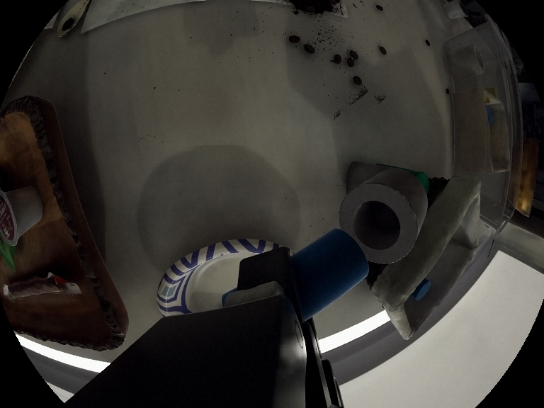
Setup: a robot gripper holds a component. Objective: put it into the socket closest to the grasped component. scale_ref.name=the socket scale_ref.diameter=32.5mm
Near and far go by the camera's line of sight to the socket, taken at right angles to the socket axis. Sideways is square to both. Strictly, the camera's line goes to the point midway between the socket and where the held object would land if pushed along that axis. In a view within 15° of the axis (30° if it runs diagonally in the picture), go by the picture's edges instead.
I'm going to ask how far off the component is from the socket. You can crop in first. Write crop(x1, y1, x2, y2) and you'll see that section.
crop(270, 180, 420, 330)
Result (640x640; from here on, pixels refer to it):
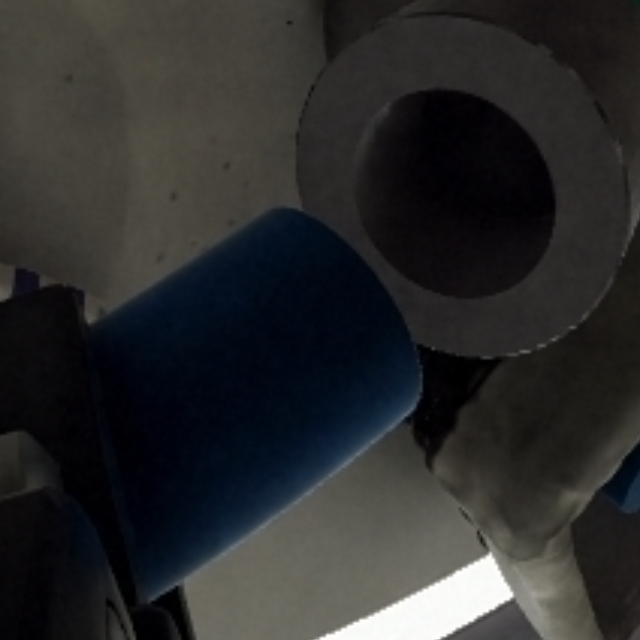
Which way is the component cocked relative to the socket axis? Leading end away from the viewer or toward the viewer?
Toward
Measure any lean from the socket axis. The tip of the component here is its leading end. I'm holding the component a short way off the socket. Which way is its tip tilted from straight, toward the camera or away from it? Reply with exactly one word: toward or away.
toward
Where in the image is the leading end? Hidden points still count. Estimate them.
(336, 312)
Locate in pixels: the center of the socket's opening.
(449, 198)
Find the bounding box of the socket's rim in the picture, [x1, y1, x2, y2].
[352, 89, 554, 298]
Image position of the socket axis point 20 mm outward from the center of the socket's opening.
(391, 261)
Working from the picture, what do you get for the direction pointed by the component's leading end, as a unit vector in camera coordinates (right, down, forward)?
[0.86, -0.47, 0.20]
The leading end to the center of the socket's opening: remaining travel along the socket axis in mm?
33.9 mm
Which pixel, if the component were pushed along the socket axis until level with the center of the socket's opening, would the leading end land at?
(448, 194)
